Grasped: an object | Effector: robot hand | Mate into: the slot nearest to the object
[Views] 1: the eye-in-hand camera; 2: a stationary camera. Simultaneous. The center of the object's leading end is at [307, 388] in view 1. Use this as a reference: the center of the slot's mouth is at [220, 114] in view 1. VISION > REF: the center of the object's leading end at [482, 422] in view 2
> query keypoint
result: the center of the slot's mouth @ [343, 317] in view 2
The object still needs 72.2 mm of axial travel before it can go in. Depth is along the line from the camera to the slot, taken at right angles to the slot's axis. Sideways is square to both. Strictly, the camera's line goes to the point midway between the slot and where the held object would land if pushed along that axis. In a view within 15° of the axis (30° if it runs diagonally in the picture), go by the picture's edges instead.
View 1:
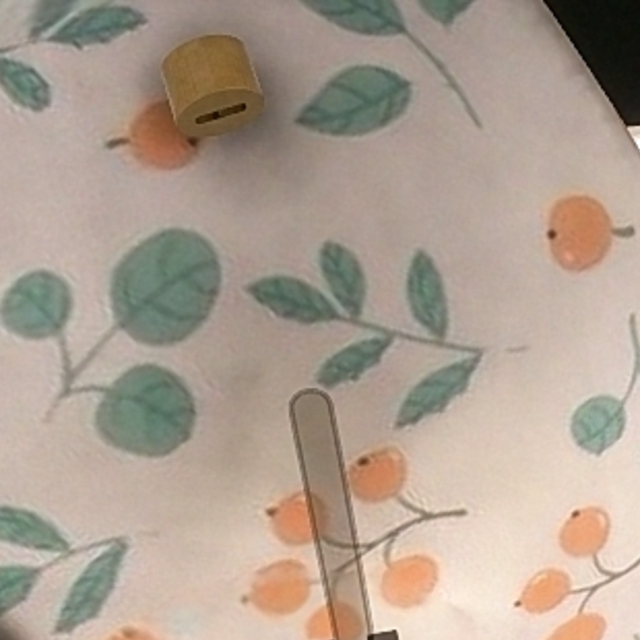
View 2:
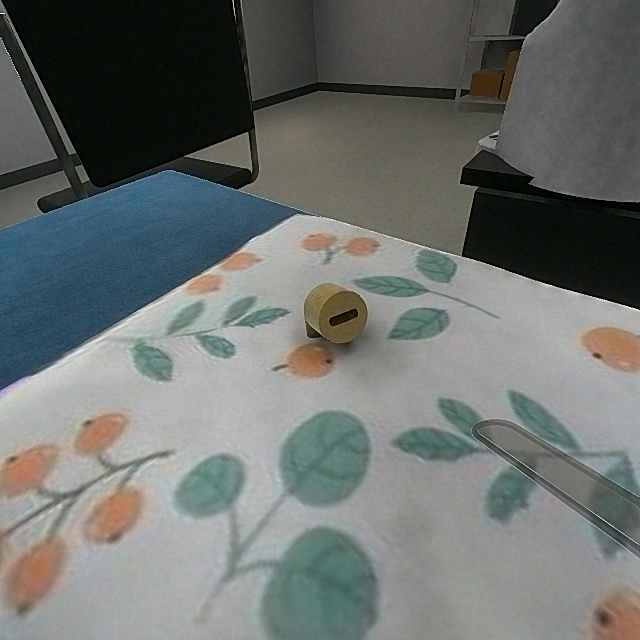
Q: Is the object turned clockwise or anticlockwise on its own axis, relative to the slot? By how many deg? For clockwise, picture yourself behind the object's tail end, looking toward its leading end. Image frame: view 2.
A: 8° clockwise

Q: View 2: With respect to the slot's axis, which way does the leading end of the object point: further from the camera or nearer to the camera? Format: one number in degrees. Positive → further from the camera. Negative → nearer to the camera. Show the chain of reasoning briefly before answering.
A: Leading end at [482, 422]
30 mm back along its center line: [608, 508]
If it were straight, that would be at [622, 516]
The difference has a component of 13.2 px nearer to the camera
At about 2.7 px/mm, that's 13.2 / 2.7 = 4.9 mm
Its tail end leans asin(4.9 / 30) = 9° that way, so its leading end points further from the camera
Final answer: 9

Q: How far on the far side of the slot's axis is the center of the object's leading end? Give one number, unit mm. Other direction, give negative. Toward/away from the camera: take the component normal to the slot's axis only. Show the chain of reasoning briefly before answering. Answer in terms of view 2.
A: View 2: leading end at [482, 422], slot at [343, 317]
View 1: leading end at [307, 388], slot at [220, 114]
Let g be the gap along the axis, d the offset away from view 2's camera, and s the offset downward in view 2
s ≈ 3.9 mm
In view 2 it looks 41.1 mm out along the axis: 0.51 g + 0.86 d - 0.02 s = 41.1
In view 1 it looks 65.9 mm out along the axis: 0.87 g + 0.38 d + 0.32 s = 65.9
Solving: g = 72.1 mm, d = 5.1 mm
Final answer: 5.1
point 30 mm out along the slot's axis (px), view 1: [253, 217]
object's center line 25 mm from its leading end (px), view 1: [326, 492]
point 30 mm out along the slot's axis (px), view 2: [382, 341]
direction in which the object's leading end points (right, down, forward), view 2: [-0.25, -0.19, 0.95]
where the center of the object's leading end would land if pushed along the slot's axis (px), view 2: [348, 331]
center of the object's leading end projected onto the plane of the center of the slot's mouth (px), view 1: [225, 125]
